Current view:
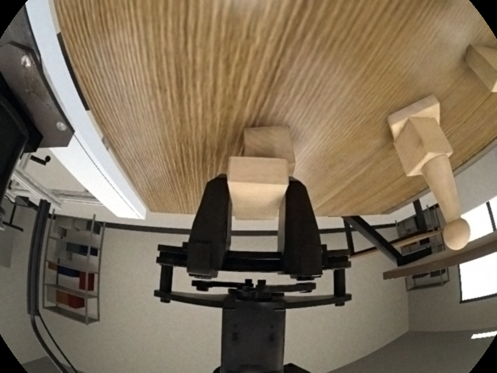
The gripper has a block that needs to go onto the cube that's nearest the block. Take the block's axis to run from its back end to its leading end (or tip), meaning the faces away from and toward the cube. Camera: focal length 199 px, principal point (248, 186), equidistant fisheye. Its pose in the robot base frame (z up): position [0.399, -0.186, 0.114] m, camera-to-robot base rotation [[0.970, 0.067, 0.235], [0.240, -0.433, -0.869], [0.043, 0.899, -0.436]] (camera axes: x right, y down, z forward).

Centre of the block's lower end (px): (256, 184)
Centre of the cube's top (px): (270, 177)
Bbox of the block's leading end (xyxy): [228, 155, 288, 202]
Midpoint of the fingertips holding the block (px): (256, 184)
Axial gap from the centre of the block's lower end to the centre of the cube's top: 4.8 mm
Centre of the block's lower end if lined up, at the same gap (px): (271, 184)
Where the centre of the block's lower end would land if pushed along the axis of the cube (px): (255, 177)
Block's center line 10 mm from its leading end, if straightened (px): (257, 199)
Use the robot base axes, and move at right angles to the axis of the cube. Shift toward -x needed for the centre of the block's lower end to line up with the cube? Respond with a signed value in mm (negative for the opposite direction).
-9.1
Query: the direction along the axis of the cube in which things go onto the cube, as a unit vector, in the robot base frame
[0.00, 0.00, -1.00]
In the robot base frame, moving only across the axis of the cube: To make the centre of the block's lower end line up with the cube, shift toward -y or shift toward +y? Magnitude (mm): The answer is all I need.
+y, 1.5 mm
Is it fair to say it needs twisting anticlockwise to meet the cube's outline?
Yes
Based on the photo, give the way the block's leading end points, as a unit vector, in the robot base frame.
[0.07, 0.02, -1.00]
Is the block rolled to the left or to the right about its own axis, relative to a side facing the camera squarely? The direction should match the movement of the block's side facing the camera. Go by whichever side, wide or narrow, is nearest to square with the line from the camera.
Right
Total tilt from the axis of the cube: 4 degrees
